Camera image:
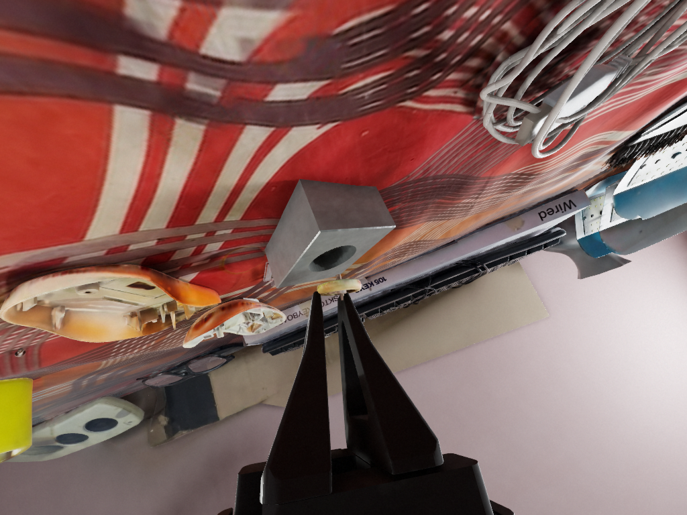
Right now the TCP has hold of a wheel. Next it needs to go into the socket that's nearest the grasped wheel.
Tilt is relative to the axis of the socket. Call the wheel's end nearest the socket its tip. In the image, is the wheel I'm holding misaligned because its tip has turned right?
Yes
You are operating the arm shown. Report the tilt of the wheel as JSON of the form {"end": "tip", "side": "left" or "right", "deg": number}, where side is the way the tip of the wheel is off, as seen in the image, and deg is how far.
{"end": "tip", "side": "right", "deg": 15}
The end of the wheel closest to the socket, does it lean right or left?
It leans right.
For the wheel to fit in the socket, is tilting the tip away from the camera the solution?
Yes
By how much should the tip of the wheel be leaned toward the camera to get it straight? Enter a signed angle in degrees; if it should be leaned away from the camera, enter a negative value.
-4°
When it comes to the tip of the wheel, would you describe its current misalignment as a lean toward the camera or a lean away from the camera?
Toward
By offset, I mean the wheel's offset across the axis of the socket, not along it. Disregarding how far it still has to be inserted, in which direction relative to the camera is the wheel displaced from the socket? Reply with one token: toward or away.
away
